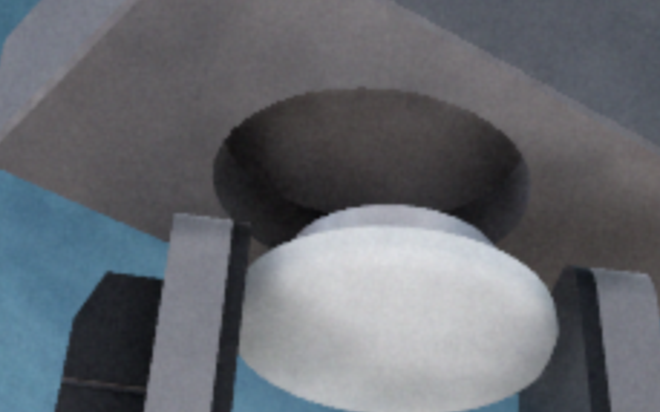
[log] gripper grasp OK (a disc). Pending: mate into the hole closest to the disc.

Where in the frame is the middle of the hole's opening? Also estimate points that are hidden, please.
(370, 188)

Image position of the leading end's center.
(393, 262)

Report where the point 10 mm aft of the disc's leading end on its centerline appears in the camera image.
(390, 361)

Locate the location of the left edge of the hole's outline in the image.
(212, 180)

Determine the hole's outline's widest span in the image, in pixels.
319 px

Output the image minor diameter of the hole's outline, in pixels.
184 px

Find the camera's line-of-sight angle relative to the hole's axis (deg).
54.7°

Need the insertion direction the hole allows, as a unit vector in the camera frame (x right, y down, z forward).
[0.09, -0.75, 0.65]

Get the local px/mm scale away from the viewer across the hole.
6.0

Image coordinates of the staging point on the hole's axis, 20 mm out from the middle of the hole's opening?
(361, 372)

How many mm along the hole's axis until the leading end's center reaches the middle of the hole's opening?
9.7 mm

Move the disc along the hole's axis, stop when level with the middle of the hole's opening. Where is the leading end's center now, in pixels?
(396, 176)

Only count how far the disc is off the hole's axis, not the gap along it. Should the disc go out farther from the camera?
Yes

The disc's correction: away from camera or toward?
Away from the camera.

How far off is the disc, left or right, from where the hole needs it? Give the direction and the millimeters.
2.5 mm right

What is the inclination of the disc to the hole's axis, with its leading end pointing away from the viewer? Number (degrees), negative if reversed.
-1.3
